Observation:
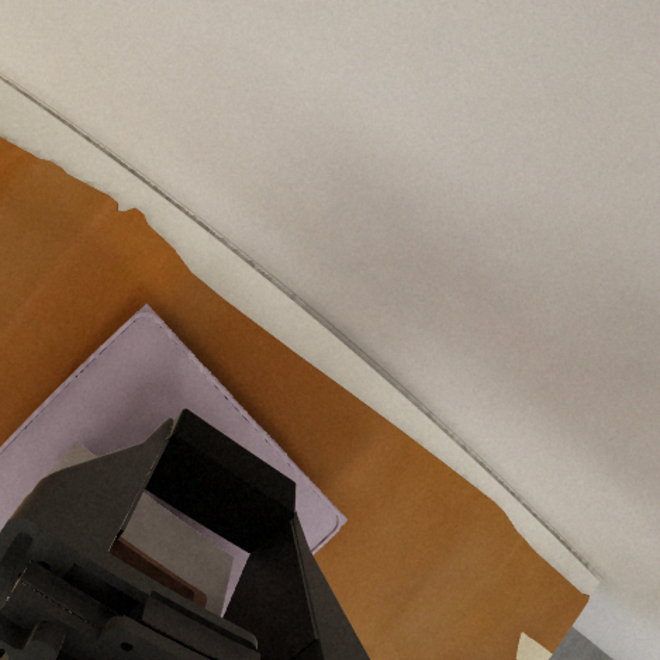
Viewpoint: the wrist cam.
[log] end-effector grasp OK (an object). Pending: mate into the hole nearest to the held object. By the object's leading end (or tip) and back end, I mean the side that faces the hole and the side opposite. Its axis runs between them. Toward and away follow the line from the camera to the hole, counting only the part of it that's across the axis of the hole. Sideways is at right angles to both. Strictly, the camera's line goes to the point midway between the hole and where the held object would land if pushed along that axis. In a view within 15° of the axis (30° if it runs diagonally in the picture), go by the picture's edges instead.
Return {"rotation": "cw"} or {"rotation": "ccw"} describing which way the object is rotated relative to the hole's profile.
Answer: {"rotation": "ccw"}

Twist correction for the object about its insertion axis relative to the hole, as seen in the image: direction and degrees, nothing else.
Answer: clockwise 4°

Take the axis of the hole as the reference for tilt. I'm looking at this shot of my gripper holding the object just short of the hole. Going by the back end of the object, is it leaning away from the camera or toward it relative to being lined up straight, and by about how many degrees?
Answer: Toward the camera, 3°

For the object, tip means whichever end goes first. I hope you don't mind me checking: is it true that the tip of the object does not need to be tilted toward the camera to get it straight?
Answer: No

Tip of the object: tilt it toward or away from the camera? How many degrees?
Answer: Toward, 3°

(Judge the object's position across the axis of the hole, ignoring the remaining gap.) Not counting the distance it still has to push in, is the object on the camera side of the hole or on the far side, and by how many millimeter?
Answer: On the far side, 23.8 mm.
